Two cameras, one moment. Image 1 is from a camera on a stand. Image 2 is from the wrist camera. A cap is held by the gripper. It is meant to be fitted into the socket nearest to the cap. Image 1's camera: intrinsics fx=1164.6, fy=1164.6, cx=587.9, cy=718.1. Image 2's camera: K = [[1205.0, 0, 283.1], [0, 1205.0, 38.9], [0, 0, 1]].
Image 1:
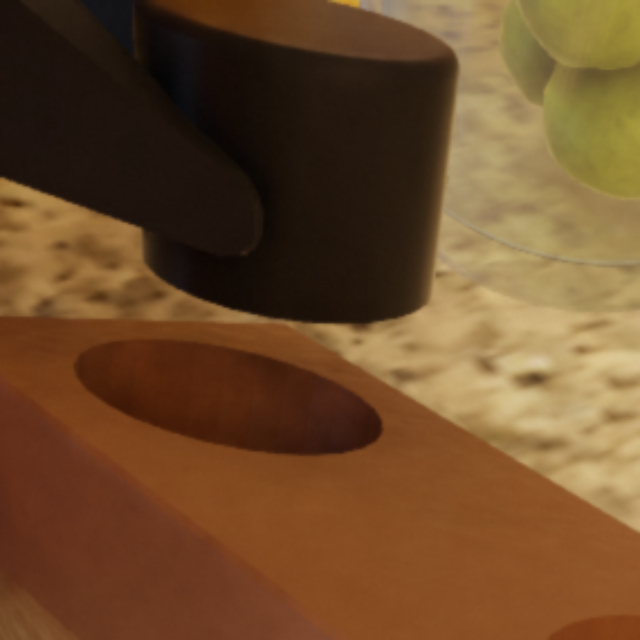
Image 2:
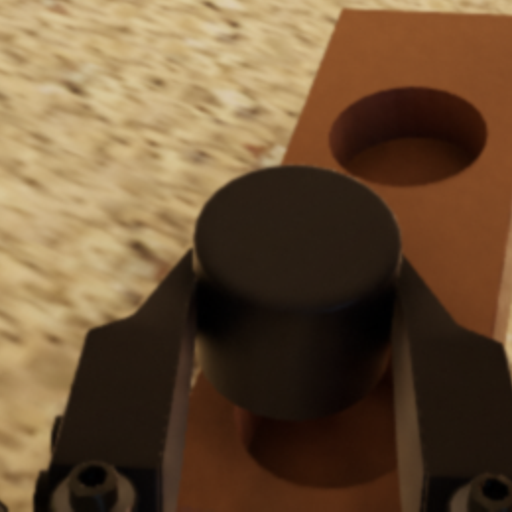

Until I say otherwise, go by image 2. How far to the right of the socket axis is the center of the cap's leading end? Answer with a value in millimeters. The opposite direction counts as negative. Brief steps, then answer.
Leading end at (292,339), socket at (334,400)
Gap along the axis ≈ 14.1 mm
Pushed straight in, it lands at (302,398)
Its miss has a component of 30.8 px to the left
Scale that way ≈ 6.07 px/mm
Offset = 30.8 / 6.07 = 5.1 mm
=> -5.1
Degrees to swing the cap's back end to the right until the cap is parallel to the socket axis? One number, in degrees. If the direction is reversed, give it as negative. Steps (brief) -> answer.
Leading end at (292,339)
20 mm back along its center line: (297,248)
If it were straight, that would be at (276,247)
The difference has a component of 20.0 px to the right
At about 6.69 px/mm, that's 20.0 / 6.69 = 3.0 mm
Its back end leans asin(3.0 / 20) = 9° that way, so its leading end points to the left
=> -9
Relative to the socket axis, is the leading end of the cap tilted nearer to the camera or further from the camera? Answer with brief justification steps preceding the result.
Leading end at (292,339)
20 mm back along its center line: (297,248)
If it were straight, that would be at (276,247)
The difference has a component of 3.1 px nearer to the camera
At about 4.66 px/mm, that's 3.1 / 4.66 = 0.7 mm
Its back end leans asin(0.7 / 20) = 2° that way, so its leading end points further from the camera
=> Further
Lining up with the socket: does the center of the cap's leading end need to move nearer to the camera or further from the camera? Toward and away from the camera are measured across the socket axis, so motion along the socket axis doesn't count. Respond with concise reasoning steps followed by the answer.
Image 2: leading end at (292,339), socket at (334,400)
Image 1: leading end at (291,267), socket at (235,393)
Let g be the gap along the axis, d the offset away from image 2's camera, and s the offset to the right in image 2
s ≈ -5.1 mm
In image 2 it looks 10.2 mm out along the axis: 0.64 g + 0.77 d + 0.01 s = 10.2
In image 1 it looks 14.5 mm out along the axis: 0.95 g - 0.17 d - 0.27 s = 14.5
Solving: g = 14.1 mm, d = 1.6 mm
=> Nearer
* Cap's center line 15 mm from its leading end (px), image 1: (298,119)
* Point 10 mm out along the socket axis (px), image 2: (327,359)
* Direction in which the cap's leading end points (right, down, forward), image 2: [-0.03, 0.82, 0.57]
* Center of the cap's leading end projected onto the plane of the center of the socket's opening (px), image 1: (272,391)
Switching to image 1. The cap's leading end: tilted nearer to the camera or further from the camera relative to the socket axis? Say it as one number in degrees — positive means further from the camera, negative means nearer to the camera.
6
